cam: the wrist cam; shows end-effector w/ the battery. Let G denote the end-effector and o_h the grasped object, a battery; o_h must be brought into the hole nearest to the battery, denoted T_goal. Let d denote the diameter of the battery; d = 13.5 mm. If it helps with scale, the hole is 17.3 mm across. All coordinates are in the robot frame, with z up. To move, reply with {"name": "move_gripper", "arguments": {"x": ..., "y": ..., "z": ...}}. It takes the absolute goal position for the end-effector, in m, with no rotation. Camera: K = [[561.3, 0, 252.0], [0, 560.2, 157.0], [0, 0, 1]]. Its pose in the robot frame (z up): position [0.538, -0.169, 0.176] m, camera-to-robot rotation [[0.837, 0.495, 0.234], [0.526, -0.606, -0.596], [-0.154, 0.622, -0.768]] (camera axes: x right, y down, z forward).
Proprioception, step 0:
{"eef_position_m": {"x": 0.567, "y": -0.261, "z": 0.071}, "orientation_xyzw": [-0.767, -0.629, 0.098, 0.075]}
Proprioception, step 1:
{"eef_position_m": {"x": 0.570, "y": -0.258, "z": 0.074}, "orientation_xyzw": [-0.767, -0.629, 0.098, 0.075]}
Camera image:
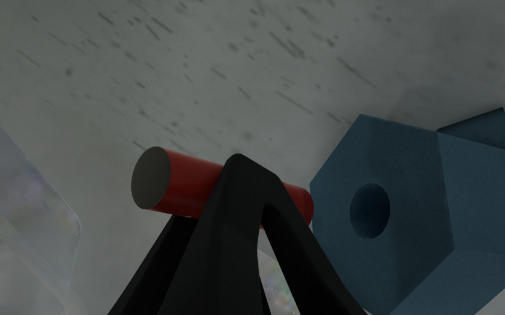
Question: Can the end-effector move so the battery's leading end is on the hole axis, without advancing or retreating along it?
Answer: {"name": "move_gripper", "arguments": {"x": 0.568, "y": -0.260, "z": 0.069}}
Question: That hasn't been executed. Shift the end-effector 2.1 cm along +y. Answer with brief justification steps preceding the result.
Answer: Now at {"x": 0.570, "y": -0.258, "z": 0.074}
Move by {"x": 0.000, "y": 0.021, "z": 0.000}
x: 0.570 + 0.000 = 0.570
y: -0.258 + 0.021 = -0.237
z: 0.074 + 0.000 = 0.074
Final answer: {"name": "move_gripper", "arguments": {"x": 0.570, "y": -0.237, "z": 0.074}}
